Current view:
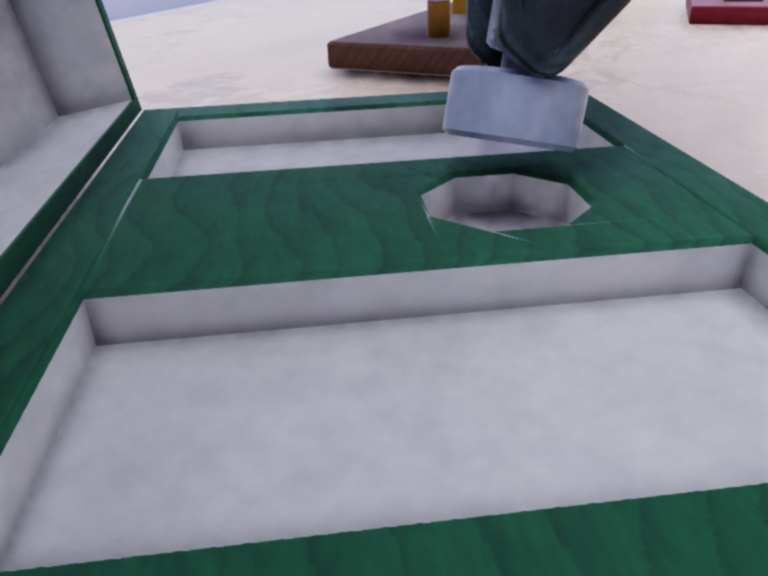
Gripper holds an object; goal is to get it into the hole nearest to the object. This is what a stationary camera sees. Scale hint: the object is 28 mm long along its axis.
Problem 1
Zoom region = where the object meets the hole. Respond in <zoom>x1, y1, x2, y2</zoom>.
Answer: <zoom>330, 10, 680, 360</zoom>
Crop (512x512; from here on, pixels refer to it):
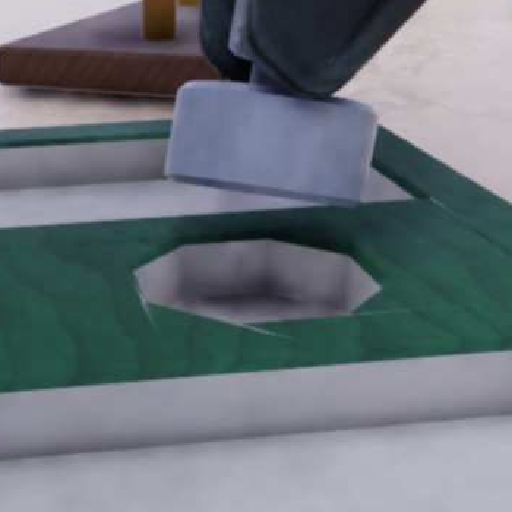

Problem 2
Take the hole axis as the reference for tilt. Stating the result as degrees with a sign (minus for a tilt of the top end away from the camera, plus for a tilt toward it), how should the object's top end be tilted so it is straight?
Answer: +17°

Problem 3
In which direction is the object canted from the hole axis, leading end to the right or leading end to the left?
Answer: Left

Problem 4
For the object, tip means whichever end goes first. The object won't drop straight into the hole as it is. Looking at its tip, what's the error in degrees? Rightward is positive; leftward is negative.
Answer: -7°

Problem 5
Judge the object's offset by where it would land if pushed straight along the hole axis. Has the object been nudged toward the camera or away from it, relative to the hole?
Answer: Away from it

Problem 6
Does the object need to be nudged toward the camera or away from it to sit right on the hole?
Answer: Toward it
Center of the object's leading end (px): [260, 194]
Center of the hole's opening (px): [254, 272]
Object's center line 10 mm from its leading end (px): [274, 116]
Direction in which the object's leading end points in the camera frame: [-0.14, 0.96, 0.22]
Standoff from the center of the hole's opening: 0.7 cm
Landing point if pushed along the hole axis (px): [258, 243]
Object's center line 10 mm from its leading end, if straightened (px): [264, 118]
